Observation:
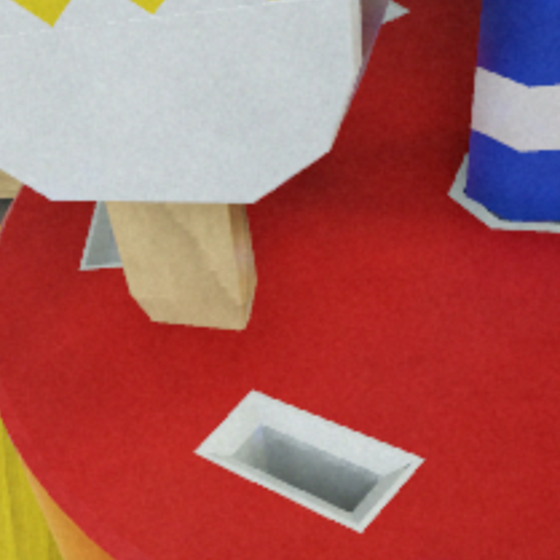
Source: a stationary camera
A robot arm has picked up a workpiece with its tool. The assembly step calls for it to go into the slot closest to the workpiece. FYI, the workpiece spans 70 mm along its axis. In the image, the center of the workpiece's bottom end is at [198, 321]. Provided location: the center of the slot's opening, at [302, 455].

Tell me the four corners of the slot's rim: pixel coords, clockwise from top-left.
[256, 403], [401, 462], [355, 516], [213, 449]
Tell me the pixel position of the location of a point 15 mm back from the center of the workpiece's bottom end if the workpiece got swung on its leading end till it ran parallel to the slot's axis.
[170, 176]
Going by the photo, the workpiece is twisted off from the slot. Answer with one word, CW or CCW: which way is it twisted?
CCW
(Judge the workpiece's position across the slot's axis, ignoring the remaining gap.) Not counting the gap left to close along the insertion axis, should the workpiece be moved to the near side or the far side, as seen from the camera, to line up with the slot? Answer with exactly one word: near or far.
near
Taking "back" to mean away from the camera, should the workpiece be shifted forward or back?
forward
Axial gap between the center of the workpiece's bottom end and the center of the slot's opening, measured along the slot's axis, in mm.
9.2 mm
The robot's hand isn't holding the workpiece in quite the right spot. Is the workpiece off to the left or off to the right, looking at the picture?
It's off to the left.
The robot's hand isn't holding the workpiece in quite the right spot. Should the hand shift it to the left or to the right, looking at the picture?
It should shift it to the right.
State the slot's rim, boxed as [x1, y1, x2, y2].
[213, 403, 401, 516]
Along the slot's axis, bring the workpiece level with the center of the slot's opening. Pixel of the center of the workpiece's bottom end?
[212, 393]
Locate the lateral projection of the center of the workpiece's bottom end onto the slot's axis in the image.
[294, 381]
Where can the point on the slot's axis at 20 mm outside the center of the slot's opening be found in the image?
[283, 276]
